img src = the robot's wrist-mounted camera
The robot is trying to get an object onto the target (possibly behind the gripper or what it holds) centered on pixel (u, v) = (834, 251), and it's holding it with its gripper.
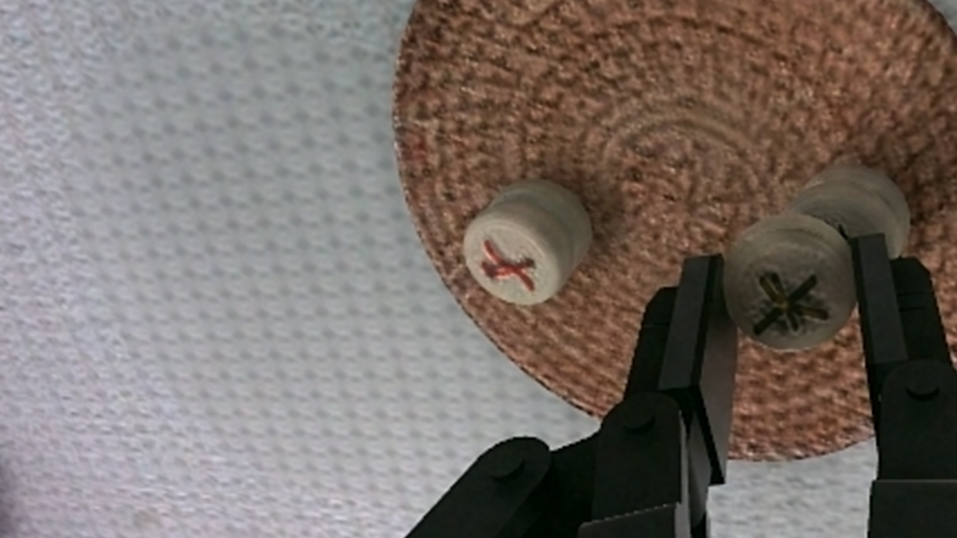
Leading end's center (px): (791, 273)
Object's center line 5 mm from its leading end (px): (790, 283)
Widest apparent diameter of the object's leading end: 130 px
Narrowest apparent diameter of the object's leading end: 122 px
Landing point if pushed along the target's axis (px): (807, 235)
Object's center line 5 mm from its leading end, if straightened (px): (785, 287)
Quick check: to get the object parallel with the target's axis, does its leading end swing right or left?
Right
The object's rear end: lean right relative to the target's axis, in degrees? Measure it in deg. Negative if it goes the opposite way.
7
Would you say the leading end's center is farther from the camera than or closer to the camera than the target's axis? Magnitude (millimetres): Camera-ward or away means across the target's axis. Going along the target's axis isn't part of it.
Closer, 1.2 mm
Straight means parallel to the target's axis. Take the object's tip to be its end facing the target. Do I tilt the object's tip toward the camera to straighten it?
Yes.
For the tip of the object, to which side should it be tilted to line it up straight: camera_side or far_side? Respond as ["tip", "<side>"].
["tip", "camera_side"]
